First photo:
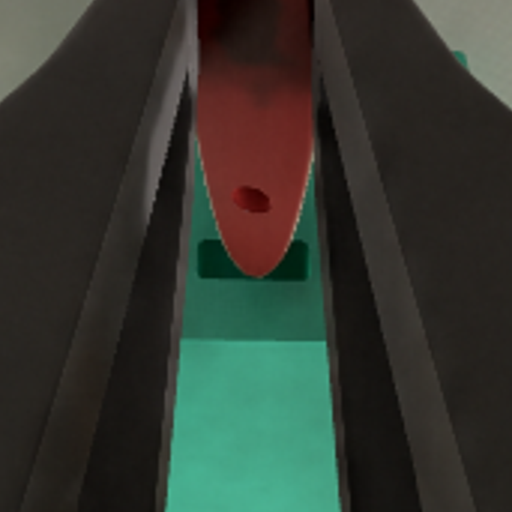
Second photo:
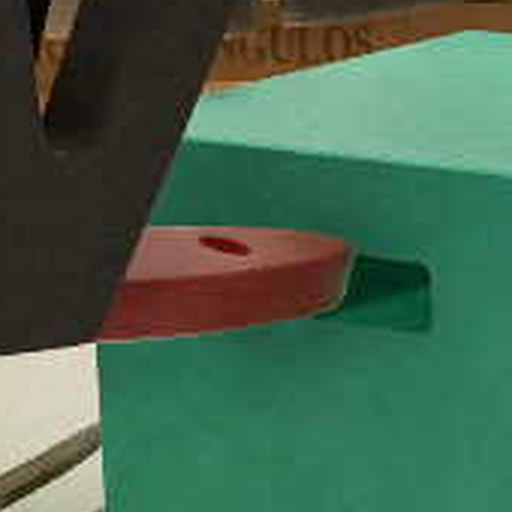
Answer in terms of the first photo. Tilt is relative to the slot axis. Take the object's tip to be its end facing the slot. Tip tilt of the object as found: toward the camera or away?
As found, the tip is tilted 8° away from the camera.

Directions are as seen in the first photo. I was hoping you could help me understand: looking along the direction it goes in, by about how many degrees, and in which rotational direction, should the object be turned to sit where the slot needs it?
14° counterclockwise

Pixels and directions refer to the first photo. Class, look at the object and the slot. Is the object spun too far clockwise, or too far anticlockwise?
clockwise

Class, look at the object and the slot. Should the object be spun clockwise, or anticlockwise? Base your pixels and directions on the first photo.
anticlockwise

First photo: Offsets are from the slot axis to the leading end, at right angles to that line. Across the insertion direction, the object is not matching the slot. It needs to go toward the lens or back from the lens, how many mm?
Back from the lens, 2.2 mm.

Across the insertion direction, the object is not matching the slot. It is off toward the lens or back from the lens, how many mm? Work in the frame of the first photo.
Toward the lens, 2.2 mm.
